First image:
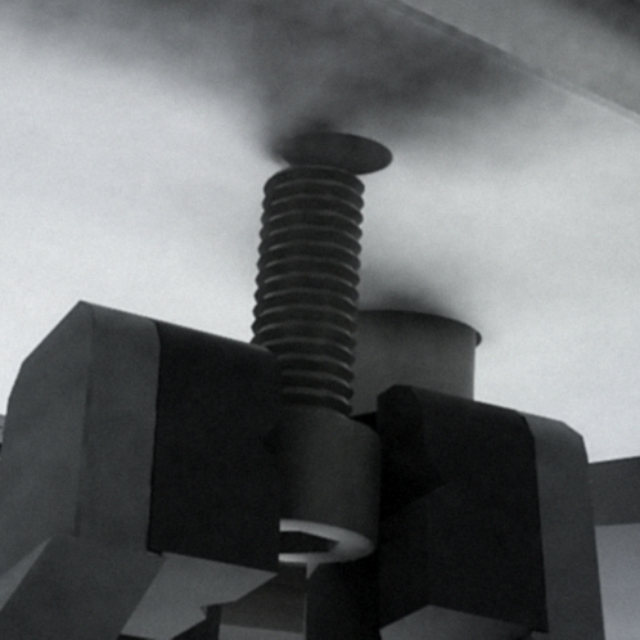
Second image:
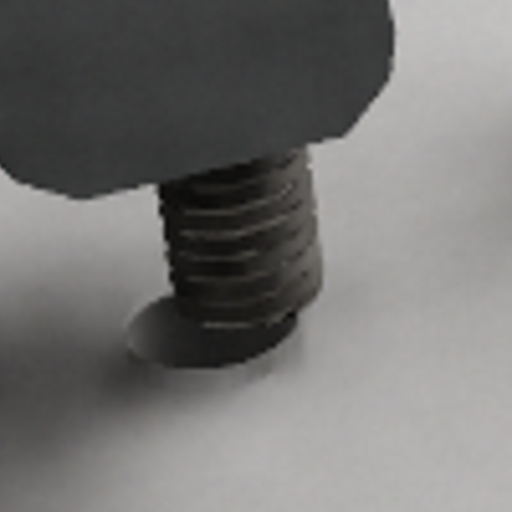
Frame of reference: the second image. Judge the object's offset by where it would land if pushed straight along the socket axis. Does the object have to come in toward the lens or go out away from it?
out

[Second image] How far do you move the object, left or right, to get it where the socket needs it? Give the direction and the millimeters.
2 mm left

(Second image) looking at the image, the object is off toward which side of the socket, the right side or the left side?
the right side

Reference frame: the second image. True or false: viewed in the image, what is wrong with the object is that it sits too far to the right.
True

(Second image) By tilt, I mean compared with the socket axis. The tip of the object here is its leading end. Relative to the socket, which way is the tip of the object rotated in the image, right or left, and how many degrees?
Right, 3.4 degrees
